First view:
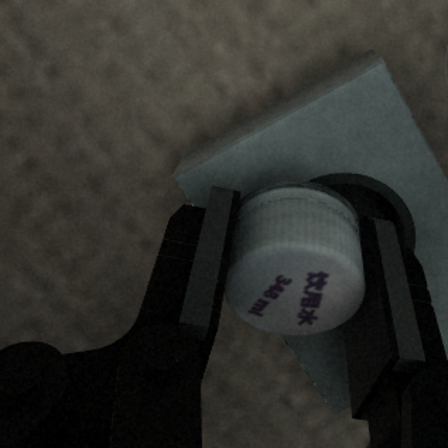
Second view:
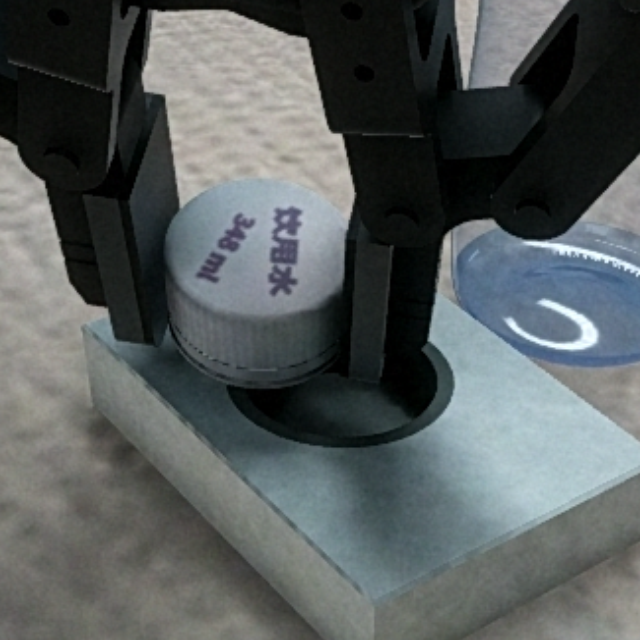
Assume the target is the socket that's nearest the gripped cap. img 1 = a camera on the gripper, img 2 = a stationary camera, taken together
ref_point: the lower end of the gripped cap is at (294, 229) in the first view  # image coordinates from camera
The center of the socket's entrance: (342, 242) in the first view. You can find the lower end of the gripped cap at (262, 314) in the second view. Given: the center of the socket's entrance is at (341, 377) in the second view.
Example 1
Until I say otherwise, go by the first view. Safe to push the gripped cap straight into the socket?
Not yet. Tilt the gripped cap's back end 3.7° right and 18.3° closer to the camera, pivoting on its leading end. Move the gripped cap 11.5 mm right and 9.6 mm farther from the camera. Then slide it straight in.
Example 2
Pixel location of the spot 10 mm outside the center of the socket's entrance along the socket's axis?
(346, 263)
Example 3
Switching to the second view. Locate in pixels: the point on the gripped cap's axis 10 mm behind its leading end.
(260, 277)
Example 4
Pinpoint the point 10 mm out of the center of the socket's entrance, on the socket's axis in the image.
(341, 328)
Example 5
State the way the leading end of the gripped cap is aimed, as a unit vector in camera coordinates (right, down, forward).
[-0.15, 0.48, 0.86]
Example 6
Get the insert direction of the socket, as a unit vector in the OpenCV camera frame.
[-0.12, 0.74, 0.66]
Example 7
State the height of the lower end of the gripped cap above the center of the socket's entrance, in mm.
7.8
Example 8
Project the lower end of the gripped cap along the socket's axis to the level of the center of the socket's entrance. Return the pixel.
(264, 352)
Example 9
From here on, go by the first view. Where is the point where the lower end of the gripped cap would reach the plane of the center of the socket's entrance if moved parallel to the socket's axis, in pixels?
(294, 214)
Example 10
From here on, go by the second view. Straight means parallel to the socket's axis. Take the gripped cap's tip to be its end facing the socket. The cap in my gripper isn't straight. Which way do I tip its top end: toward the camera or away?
Away from the camera.
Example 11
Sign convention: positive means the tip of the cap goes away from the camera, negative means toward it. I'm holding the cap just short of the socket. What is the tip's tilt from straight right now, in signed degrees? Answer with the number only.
18.6
